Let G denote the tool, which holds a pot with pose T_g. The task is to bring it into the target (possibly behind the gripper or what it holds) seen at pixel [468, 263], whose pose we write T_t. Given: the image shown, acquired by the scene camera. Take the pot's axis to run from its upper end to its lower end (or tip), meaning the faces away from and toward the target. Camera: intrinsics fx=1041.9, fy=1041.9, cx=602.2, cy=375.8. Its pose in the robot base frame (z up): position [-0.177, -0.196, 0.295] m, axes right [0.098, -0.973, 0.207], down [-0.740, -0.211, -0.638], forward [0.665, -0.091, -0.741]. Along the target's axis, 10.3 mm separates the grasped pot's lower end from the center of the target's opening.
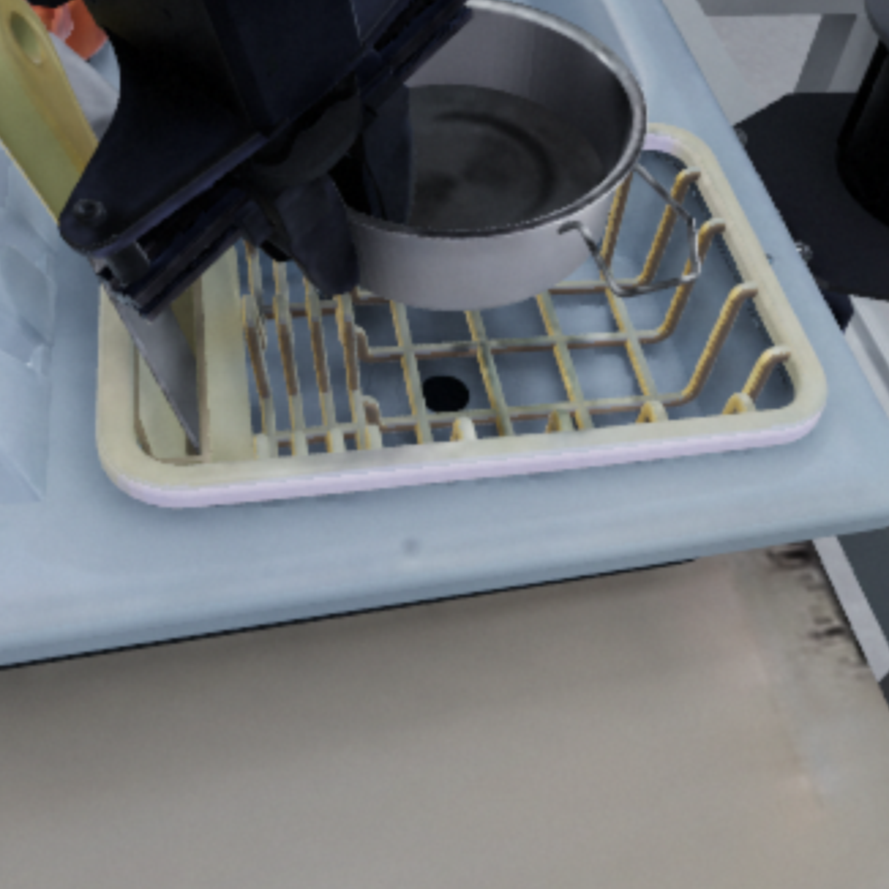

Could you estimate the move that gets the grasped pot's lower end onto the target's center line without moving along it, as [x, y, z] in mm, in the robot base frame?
[-11.9, -6.7, 0.0]
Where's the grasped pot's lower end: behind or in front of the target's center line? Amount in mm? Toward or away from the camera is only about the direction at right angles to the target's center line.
12.5 mm behind
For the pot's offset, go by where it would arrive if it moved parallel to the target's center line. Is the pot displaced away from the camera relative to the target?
Yes
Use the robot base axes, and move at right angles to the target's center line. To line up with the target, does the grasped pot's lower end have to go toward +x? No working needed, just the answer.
No
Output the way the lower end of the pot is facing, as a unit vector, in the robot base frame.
[0.06, -0.10, -0.99]
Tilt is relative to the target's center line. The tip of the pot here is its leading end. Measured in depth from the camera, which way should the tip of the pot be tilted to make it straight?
Toward the camera
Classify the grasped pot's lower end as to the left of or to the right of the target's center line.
Left
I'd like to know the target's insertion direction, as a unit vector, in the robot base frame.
[0.00, 0.00, -1.00]
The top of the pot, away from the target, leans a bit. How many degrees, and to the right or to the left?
6° to the left
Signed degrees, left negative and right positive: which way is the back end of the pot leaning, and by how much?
-6°
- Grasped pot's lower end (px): (456, 203)
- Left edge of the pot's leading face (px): (306, 189)
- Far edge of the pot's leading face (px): (469, 110)
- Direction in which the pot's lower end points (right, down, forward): [-0.10, 0.61, 0.78]
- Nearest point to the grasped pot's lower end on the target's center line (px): (472, 236)
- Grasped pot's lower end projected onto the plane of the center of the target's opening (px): (452, 230)
